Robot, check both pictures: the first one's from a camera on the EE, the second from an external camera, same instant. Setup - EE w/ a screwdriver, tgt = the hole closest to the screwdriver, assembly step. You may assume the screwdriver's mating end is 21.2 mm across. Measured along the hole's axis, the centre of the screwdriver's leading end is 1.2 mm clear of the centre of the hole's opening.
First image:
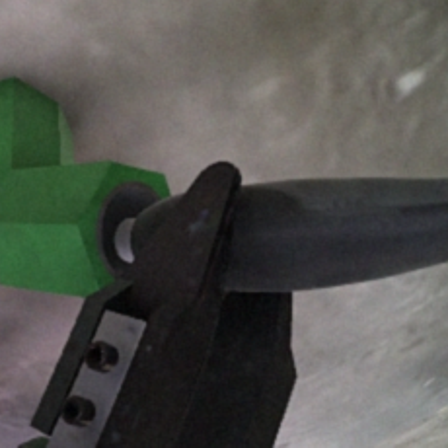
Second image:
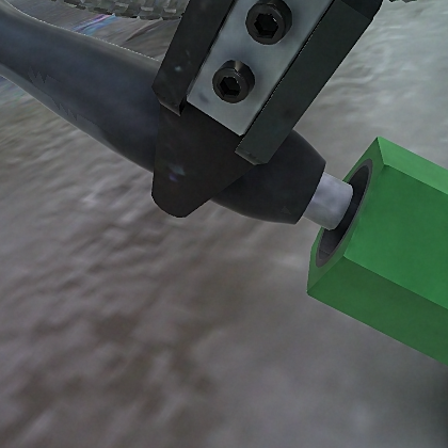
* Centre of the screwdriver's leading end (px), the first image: (128, 240)
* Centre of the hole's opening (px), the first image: (135, 233)
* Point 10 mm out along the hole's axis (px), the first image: (167, 233)
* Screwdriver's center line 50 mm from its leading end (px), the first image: (325, 232)
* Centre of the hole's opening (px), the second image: (342, 211)
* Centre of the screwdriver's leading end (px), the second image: (342, 208)
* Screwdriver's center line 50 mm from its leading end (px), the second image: (128, 102)
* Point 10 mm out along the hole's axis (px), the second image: (301, 191)
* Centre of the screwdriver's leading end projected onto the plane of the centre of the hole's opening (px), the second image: (347, 211)
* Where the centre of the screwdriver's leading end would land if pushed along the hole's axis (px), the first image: (125, 240)
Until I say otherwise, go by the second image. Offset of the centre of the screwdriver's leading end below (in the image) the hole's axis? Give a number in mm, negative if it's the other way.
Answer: -0.6
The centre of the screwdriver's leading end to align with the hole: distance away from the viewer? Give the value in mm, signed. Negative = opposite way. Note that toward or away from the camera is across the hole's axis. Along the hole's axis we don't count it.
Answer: 3.9
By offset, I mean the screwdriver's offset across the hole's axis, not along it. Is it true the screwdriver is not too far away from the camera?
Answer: Yes
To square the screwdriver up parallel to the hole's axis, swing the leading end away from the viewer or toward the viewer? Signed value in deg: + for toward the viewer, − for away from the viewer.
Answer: 0
